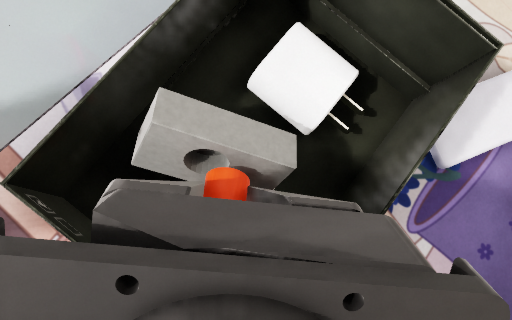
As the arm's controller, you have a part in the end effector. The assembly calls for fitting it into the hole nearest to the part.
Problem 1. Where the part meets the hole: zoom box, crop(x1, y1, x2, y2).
crop(140, 50, 320, 230)
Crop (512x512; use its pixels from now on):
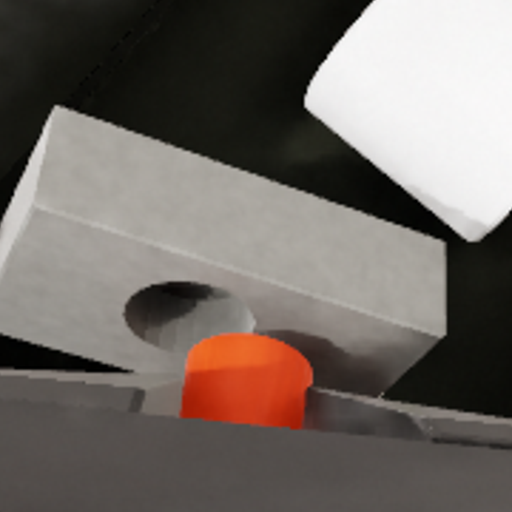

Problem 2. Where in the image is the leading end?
[249, 369]

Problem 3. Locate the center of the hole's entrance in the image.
[188, 319]

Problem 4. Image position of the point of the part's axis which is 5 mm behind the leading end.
[244, 398]

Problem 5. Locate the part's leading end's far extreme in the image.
[244, 401]

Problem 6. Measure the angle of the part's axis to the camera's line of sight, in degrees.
58

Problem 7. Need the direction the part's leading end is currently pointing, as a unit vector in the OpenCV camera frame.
[0.10, -0.81, 0.57]

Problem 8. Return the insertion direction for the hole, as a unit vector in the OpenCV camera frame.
[0.05, -0.83, 0.56]

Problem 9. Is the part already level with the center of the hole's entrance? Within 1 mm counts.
no

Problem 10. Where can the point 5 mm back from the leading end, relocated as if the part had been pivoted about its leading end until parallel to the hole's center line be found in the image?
[246, 398]

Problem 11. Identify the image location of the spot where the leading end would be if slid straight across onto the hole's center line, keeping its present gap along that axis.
[184, 352]

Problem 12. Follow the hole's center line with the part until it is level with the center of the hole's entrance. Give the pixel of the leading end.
[252, 336]

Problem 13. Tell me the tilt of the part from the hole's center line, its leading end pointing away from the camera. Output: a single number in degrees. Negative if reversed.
+1

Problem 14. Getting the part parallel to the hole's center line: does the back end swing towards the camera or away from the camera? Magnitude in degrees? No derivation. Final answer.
1° away

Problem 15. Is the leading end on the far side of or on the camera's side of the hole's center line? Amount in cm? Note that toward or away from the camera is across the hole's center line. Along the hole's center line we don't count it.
0.27 cm to the far side

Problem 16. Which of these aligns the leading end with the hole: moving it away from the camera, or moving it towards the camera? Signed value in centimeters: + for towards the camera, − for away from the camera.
+0.27

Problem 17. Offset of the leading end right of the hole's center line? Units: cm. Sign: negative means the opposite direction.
+0.96

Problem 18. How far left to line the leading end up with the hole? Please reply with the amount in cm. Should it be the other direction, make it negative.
+0.96

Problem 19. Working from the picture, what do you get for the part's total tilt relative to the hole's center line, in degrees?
3
